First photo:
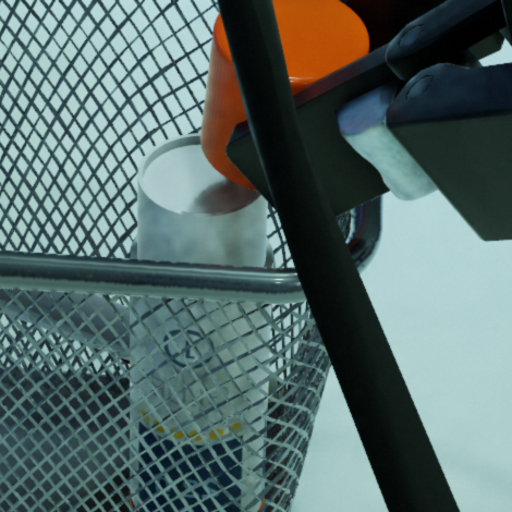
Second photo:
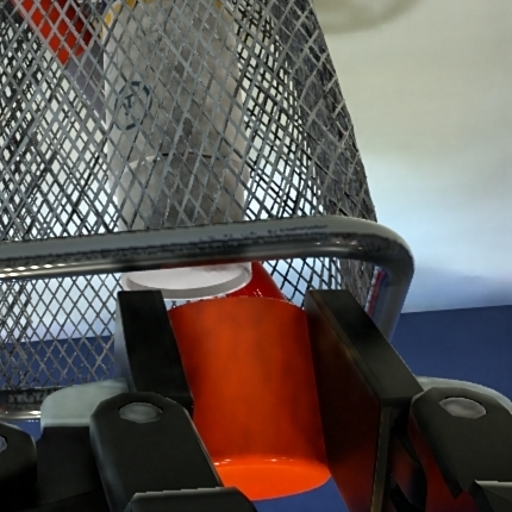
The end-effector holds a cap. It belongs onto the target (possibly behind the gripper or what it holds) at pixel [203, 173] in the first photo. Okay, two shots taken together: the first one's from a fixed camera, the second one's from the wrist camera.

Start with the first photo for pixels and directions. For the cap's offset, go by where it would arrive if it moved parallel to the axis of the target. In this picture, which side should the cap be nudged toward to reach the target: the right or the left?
It should be nudged toward the left.

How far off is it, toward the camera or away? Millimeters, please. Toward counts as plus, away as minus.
+6.9 mm

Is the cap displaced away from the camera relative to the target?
No

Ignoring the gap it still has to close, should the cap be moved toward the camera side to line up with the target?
No

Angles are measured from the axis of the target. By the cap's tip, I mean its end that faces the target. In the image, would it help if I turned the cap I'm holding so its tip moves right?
Yes

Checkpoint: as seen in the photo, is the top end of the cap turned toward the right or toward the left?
right

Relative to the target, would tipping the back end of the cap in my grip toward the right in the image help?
No
